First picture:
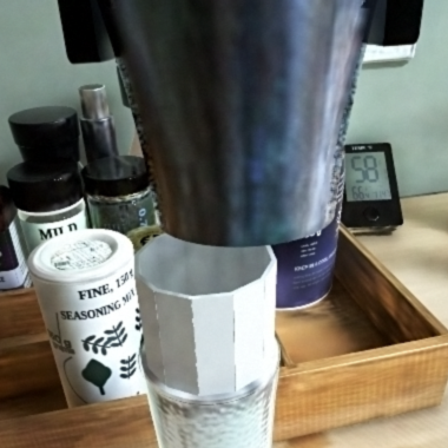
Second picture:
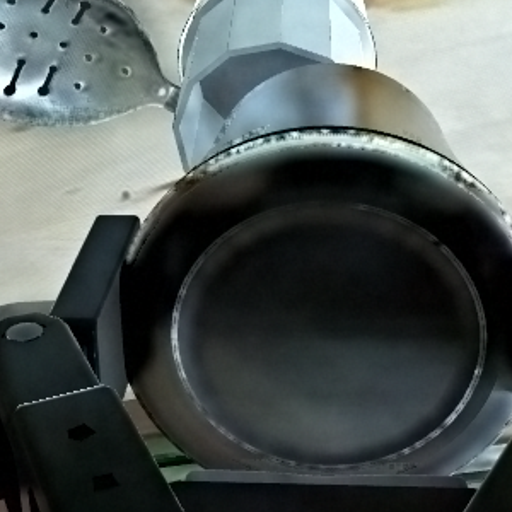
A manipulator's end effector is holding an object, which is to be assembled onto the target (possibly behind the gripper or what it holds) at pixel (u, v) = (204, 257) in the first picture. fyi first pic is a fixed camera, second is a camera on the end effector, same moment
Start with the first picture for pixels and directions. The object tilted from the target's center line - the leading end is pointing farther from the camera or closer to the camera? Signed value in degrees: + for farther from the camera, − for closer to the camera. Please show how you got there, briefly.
Leading end at (244, 213)
30 mm back along its center line: (240, 95)
If it were straight, that would be at (243, 98)
The difference has a component of 3.5 px farther from the camera
At about 1.04 px/mm, that's 3.5 / 1.04 = 3.4 mm
Its rear end leans asin(3.4 / 30) = 7° that way, so its leading end points closer to the camera
Answer: -7
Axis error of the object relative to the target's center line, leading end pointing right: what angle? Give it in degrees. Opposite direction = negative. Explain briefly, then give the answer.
Leading end at (244, 213)
30 mm back along its center line: (240, 95)
If it were straight, that would be at (243, 98)
The difference has a component of 2.3 px left
At about 4.17 px/mm, that's 2.3 / 4.17 = 0.6 mm
Its rear end leans asin(0.6 / 30) = 1° that way, so its leading end points right
Answer: 1
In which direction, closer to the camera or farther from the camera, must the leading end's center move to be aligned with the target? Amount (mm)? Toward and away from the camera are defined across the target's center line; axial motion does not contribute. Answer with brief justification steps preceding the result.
The first picture: leading end at (244, 213), target at (204, 257)
The second picture: leading end at (329, 177), target at (272, 135)
Let g be the gap along the axis, d the offset away from the first picture's camera, and s the offset to the right in the first picture
s ≈ 11.7 mm
In the first picture it looks 11.3 mm out along the axis: 0.86 g + 0.51 d - 0.02 s = 11.3
In the second picture it looks 7.7 mm out along the axis: 0.46 g - 0.88 d - 0.1 s = 7.7
Solving: g = 14.8 mm, d = -2.3 mm
Answer: farther, 2.3 mm
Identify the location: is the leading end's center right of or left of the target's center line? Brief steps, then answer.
Leading end at (244, 213), target at (204, 257)
Gap along the axis ≈ 14.9 mm
Pushed straight on, it lands at (244, 260)
Its miss has a component of 40.6 px right
Scale that way ≈ 3.47 px/mm
Offset = 40.6 / 3.47 = 11.7 mm
Answer: right
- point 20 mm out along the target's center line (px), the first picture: (200, 193)
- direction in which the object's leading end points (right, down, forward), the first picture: [0.06, 0.89, 0.46]
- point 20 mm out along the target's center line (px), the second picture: (269, 182)
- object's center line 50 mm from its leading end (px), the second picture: (327, 303)
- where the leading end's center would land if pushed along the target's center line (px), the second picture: (328, 142)
